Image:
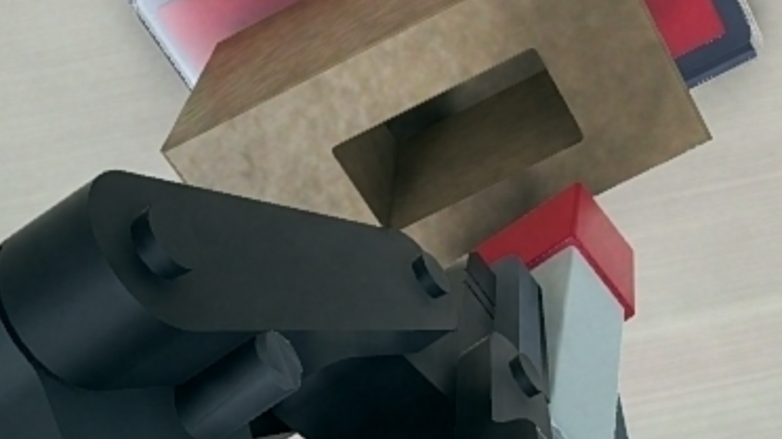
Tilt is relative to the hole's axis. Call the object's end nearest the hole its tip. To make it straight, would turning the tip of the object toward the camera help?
Yes

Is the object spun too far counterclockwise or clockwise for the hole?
Counterclockwise

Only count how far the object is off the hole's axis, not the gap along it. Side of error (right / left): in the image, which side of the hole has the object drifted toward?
Right

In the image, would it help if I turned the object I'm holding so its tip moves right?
No

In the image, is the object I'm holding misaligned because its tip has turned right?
Yes

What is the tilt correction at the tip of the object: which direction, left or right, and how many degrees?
Left, 9°

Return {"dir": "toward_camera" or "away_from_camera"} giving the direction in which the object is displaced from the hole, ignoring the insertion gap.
{"dir": "away_from_camera"}

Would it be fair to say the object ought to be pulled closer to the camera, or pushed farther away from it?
pulled

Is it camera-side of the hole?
No.
